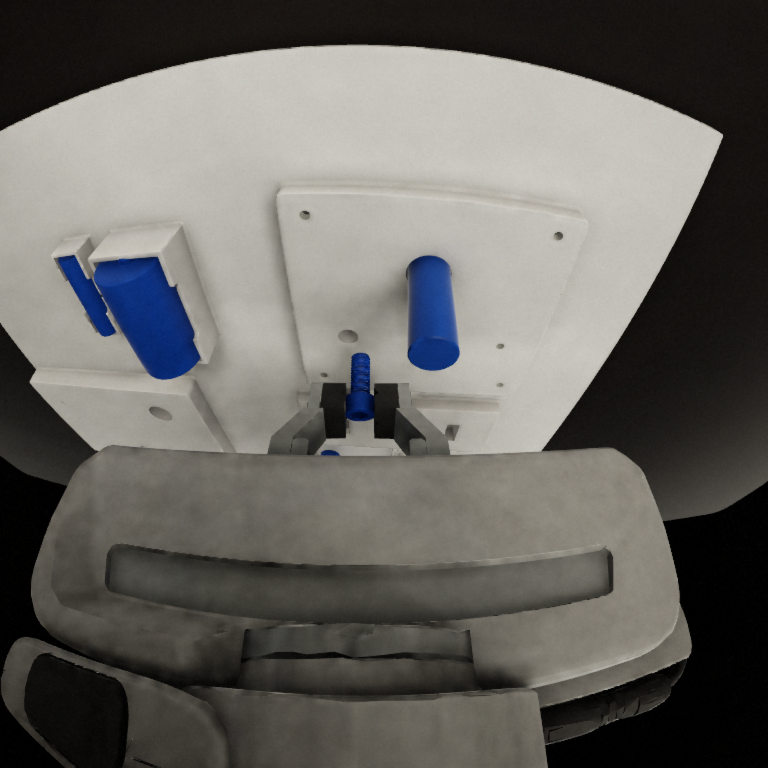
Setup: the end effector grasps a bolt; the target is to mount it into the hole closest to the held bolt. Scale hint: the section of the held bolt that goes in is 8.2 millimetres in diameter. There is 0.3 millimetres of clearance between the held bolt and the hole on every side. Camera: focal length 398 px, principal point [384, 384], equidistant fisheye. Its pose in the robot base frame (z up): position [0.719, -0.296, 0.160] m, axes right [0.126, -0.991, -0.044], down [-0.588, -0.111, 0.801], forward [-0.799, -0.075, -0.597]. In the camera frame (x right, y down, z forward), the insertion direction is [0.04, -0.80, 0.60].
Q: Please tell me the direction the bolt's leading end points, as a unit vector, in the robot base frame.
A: [0.14, 0.08, -0.99]
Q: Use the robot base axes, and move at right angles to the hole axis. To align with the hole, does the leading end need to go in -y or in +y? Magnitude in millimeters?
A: +y, 6.7 mm
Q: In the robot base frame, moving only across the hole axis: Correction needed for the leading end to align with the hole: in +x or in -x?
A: +x
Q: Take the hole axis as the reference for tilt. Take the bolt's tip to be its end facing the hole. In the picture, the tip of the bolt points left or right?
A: left
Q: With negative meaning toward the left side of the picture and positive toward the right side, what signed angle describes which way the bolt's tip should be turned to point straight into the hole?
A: +5°
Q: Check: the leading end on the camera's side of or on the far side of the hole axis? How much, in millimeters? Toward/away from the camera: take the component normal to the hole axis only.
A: Far side, 3.8 mm
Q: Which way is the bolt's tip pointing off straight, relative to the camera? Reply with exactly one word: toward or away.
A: toward
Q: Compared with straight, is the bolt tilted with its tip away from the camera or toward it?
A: It's tilted with its tip toward the camera.
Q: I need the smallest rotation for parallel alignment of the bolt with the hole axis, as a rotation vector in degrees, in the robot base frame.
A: [-5, 8, 0]
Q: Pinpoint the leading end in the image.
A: [360, 357]
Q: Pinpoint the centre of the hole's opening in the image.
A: [348, 337]
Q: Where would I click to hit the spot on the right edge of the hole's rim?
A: [358, 338]
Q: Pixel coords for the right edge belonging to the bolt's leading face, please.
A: [370, 358]
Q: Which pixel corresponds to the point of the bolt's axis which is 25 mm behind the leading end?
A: [360, 409]
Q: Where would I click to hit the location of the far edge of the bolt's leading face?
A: [359, 362]
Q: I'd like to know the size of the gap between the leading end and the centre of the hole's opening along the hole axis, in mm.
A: 7.9 mm
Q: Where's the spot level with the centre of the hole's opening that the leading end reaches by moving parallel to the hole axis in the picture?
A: [362, 344]
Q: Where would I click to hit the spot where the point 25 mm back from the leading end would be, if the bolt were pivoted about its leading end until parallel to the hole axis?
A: [355, 404]
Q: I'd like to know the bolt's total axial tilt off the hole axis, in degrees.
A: 9 deg
